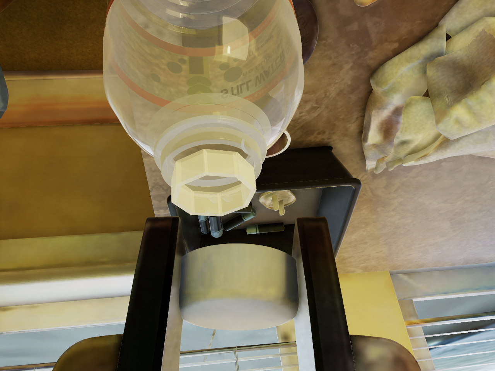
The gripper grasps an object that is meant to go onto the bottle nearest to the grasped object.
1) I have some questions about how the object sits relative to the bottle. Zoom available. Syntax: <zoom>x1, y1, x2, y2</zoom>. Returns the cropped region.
<zoom>100, 90, 350, 340</zoom>
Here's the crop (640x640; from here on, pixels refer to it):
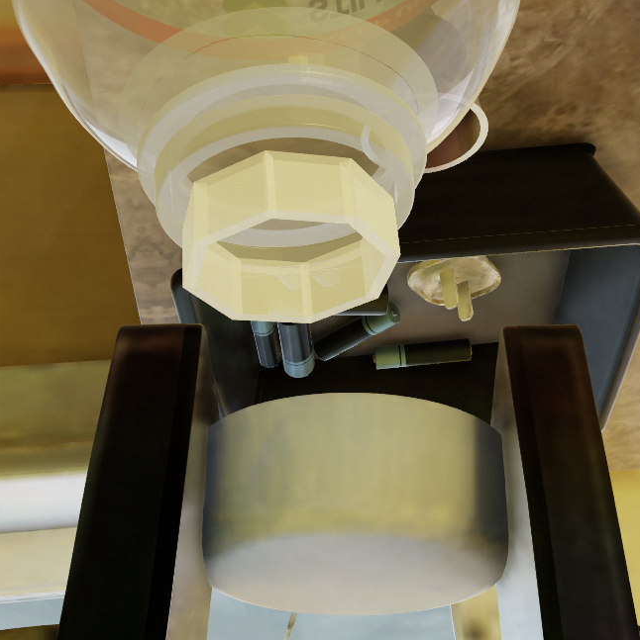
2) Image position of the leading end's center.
(351, 457)
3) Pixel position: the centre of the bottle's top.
(291, 271)
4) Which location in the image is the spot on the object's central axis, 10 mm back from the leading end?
(350, 567)
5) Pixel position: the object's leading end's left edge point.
(194, 457)
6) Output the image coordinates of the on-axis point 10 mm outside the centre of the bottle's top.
(297, 356)
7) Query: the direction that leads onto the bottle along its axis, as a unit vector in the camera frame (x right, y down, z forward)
[-0.10, -0.84, 0.54]
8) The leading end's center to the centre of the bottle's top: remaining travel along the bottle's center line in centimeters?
2.34 cm
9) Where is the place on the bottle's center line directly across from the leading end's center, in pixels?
(306, 483)
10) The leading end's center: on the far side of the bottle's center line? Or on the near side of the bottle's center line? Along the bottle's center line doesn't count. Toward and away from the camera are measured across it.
Near side
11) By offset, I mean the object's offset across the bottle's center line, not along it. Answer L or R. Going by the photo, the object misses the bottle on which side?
R
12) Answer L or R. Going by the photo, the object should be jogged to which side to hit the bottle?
L
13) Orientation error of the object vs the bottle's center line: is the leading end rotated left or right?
Right
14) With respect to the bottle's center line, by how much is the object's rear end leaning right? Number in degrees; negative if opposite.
-5
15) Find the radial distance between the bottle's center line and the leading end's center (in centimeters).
0.68
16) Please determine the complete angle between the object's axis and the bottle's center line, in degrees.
5
